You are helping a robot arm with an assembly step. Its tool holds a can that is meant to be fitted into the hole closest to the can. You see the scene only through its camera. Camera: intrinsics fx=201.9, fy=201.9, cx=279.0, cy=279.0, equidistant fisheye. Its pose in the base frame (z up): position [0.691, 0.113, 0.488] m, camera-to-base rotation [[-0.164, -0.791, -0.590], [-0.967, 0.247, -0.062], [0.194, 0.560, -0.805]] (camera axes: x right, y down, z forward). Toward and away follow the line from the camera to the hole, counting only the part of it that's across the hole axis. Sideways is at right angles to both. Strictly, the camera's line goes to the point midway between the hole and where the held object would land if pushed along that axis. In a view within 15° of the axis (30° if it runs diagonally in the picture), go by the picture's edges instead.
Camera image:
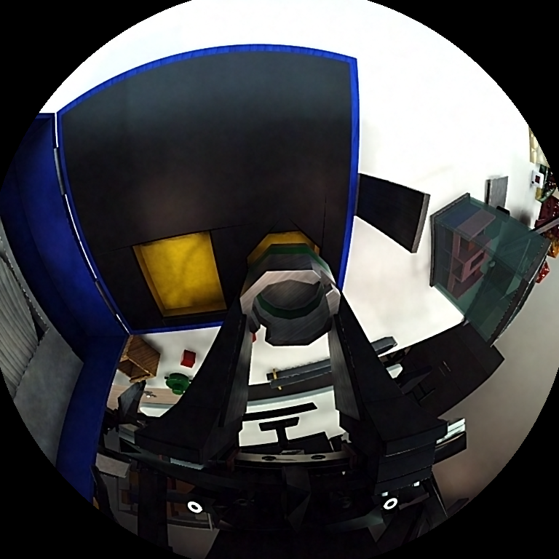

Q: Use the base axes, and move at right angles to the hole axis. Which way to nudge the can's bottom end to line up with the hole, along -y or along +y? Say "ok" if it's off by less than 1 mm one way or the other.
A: ok
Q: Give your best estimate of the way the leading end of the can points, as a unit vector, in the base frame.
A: [-0.12, -0.20, -0.97]
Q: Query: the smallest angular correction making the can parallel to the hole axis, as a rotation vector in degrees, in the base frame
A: [12, -7, 0]
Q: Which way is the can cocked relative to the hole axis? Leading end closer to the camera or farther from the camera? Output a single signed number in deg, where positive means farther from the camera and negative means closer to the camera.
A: 9
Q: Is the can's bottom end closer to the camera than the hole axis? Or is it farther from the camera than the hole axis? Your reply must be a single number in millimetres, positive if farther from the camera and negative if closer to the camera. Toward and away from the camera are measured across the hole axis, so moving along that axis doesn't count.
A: 0
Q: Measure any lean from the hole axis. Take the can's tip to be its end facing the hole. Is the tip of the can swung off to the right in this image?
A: Yes.
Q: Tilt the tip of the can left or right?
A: Left
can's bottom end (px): (289, 279)
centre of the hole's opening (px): (285, 267)
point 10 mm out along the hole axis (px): (288, 276)
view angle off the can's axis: 30 deg
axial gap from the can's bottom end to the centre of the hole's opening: 12 mm
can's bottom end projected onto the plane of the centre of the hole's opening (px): (284, 268)
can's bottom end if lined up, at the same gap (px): (289, 278)
